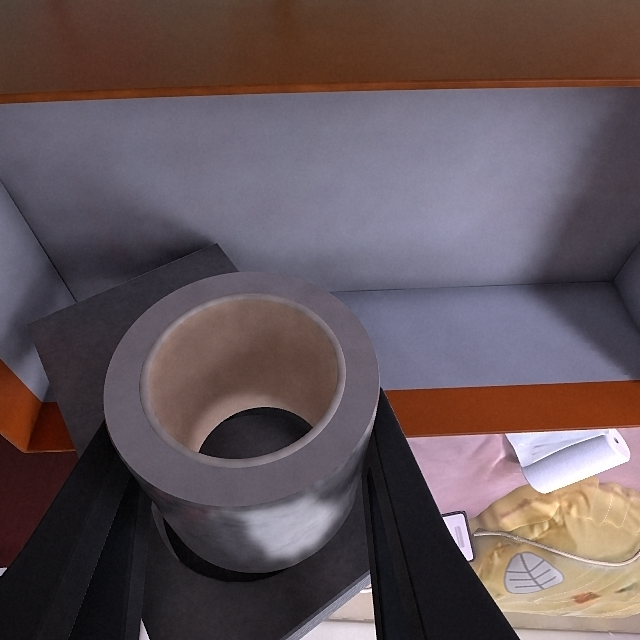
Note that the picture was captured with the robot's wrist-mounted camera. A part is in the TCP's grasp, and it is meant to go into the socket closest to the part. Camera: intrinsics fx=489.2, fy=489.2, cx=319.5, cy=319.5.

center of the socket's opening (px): (246, 477)
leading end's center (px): (261, 467)
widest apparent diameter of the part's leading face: 200 px
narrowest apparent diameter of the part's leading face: 186 px
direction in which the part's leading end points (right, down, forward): [-0.02, 0.62, 0.78]
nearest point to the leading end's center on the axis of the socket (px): (237, 446)
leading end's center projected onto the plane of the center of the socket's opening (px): (268, 496)

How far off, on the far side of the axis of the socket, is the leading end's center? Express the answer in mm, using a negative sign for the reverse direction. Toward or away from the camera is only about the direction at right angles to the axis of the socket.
-6.8

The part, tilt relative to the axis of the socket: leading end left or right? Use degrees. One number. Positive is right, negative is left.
-1
